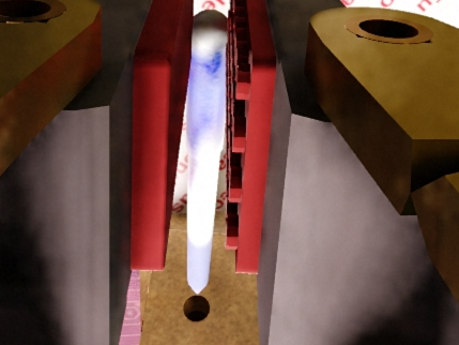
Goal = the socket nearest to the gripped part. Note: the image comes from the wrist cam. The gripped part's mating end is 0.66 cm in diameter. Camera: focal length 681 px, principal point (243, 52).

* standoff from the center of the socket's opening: 11.1 mm
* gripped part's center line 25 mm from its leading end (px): (198, 268)
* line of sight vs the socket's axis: 22 degrees
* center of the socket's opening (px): (196, 308)
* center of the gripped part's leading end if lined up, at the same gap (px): (196, 295)

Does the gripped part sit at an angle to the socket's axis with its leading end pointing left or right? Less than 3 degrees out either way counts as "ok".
ok
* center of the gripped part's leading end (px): (197, 291)

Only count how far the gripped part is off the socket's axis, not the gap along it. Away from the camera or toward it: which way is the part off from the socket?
away

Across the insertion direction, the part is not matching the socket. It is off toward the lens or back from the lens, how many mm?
Back from the lens, 1.3 mm.

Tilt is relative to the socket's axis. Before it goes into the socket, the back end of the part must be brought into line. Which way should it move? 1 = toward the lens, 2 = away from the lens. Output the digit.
2

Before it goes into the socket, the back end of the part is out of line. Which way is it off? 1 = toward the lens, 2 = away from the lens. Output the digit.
1
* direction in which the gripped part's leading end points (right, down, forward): [-0.07, 0.57, 0.82]
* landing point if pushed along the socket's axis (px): (197, 304)
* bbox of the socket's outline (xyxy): [183, 295, 209, 321]
